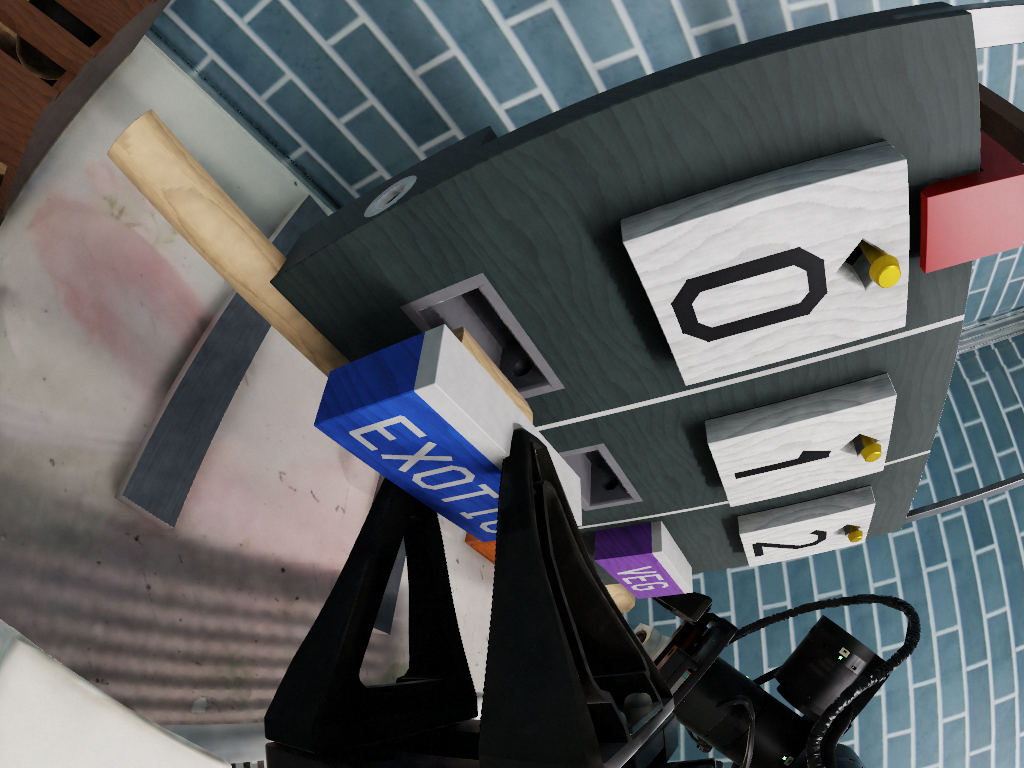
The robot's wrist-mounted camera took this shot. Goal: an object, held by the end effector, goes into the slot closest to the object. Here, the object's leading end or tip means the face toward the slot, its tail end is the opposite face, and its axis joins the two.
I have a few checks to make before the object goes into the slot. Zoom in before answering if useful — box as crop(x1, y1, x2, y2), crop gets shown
crop(300, 200, 640, 540)
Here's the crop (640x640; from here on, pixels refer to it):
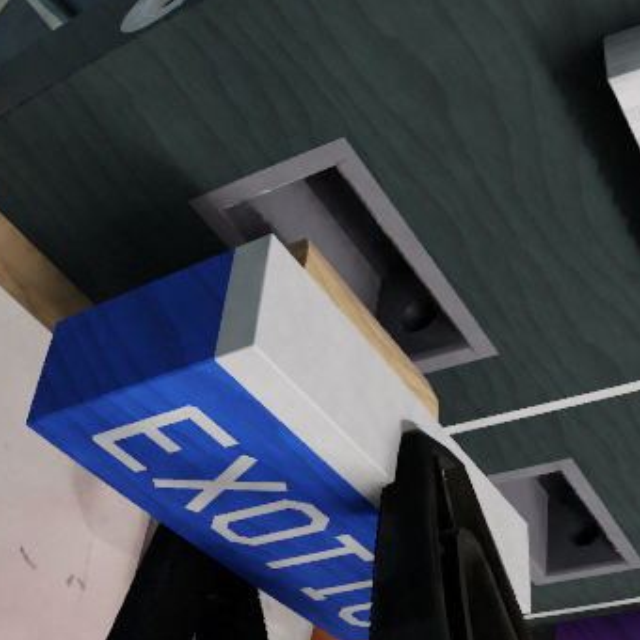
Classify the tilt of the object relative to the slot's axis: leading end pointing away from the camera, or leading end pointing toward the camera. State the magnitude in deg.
0 degrees
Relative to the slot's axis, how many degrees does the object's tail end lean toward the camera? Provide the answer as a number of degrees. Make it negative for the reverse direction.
0
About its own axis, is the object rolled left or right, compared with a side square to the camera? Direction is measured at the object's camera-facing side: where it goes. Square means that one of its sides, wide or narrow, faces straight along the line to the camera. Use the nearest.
left
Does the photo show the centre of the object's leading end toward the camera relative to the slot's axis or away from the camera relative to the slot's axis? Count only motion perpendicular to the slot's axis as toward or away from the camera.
away
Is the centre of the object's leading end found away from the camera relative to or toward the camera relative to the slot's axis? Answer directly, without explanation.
away
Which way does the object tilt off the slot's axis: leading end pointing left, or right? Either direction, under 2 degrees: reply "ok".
left
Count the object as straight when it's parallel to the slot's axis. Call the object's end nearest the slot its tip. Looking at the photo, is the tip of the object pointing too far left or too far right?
It's pointing too far left.
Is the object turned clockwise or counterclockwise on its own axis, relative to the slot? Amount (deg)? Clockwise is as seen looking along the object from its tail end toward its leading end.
clockwise, 1 degree
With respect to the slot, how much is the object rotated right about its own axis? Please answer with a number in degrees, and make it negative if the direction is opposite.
+1
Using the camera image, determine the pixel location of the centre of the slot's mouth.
[351, 281]
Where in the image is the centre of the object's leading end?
[329, 328]
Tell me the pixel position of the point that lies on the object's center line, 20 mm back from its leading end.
[319, 436]
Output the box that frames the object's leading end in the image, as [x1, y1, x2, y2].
[215, 233, 432, 405]
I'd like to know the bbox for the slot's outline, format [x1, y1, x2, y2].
[223, 165, 468, 373]
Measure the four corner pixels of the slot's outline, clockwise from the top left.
[223, 210], [335, 165], [468, 345], [365, 373]
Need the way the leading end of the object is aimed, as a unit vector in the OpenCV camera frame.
[0.03, -0.78, 0.62]
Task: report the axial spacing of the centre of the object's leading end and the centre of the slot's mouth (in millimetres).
8 mm
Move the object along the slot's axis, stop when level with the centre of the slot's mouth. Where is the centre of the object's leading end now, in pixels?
[337, 292]
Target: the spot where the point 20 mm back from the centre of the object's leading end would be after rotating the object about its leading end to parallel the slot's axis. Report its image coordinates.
[308, 434]
